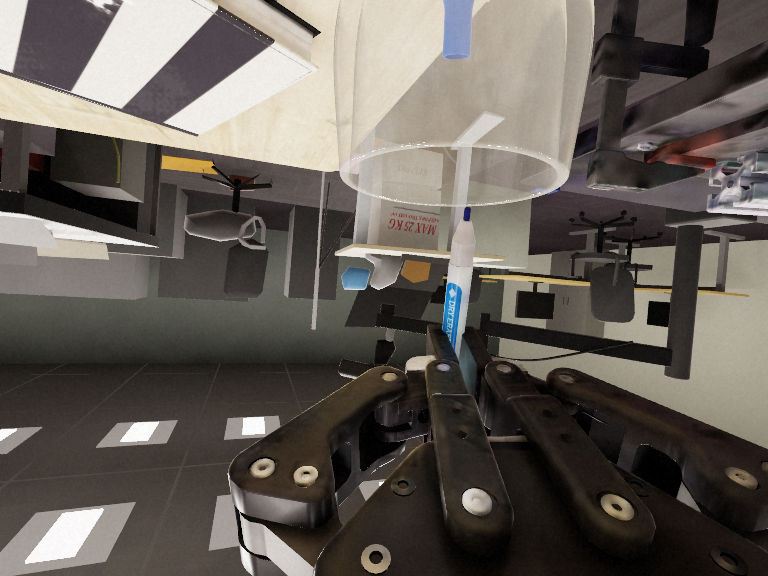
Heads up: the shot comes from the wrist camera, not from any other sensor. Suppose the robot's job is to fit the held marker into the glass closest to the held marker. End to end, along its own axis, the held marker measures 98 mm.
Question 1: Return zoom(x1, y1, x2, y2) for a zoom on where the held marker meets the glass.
zoom(200, 0, 670, 470)
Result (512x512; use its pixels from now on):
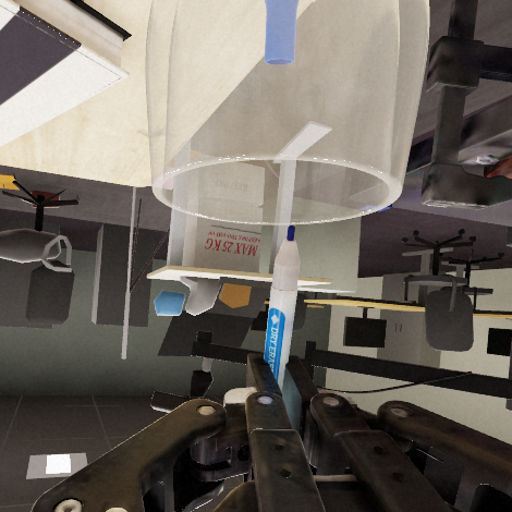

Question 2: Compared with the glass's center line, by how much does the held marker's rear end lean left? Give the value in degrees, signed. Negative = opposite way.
+2.5

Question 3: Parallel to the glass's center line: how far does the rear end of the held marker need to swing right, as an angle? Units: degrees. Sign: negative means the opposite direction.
+2.5

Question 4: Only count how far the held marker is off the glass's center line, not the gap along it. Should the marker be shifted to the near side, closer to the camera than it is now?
Yes

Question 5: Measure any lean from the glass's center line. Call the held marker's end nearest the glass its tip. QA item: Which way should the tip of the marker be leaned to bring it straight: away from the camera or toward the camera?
The tip should be leaned 26.0° away from the camera.

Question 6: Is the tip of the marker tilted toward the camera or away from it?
toward

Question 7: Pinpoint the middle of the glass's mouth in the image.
[270, 200]

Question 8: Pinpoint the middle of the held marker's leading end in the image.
[291, 225]

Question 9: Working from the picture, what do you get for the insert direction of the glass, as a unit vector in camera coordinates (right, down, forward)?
[0.06, -1.00, -0.02]

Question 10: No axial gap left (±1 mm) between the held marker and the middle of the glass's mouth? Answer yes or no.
no

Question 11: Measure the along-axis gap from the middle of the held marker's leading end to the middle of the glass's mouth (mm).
7 mm

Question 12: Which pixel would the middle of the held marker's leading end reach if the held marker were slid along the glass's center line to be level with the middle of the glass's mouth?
[293, 203]

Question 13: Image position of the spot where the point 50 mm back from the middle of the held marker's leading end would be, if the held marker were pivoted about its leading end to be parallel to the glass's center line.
[283, 373]

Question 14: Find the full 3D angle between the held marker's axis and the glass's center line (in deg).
26.1 degrees
